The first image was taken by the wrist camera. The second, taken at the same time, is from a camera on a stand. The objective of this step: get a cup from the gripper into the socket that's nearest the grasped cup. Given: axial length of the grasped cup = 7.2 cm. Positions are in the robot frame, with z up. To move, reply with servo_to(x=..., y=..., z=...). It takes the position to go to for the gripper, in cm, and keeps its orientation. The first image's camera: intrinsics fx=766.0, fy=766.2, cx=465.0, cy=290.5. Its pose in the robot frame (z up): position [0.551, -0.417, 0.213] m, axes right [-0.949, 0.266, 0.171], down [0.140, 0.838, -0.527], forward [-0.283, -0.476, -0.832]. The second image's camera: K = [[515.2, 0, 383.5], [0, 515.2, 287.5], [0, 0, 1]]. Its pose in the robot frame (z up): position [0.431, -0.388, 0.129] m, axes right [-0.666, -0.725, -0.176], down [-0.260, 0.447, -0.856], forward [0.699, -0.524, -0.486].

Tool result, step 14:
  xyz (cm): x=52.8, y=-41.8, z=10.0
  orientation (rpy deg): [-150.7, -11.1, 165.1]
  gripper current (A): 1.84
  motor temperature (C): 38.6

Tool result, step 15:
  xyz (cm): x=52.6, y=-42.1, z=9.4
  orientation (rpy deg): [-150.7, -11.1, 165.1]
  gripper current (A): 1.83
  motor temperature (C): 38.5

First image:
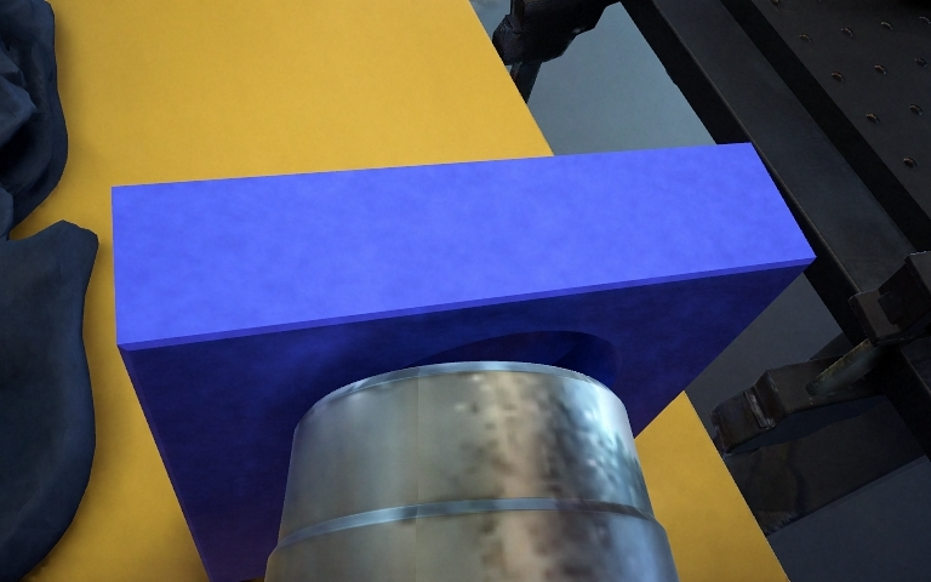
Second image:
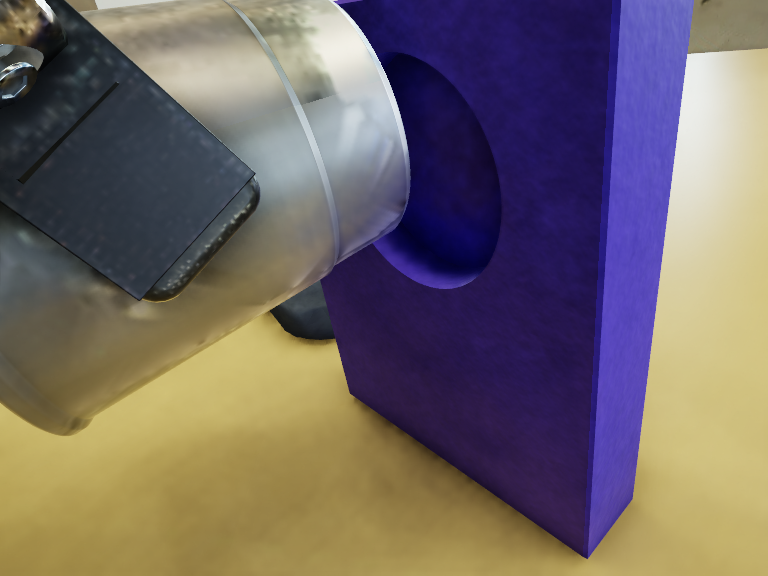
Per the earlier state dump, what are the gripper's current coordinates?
x=52.6, y=-42.1, z=9.4

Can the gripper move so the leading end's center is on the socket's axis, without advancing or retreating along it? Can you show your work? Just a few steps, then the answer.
Now at x=52.6, y=-42.1, z=9.4
Move by x=-0.8, y=0.0, z=-1.5
x: 52.6 - 0.8 = 51.8
y: -42.1 + 0.0 = -42.1
z: 9.4 - 1.5 = 7.9
Answer: servo_to(x=51.8, y=-42.1, z=7.9)

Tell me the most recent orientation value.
[-150.7, -11.1, 165.1]

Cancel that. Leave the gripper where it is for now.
servo_to(x=52.6, y=-42.1, z=9.4)
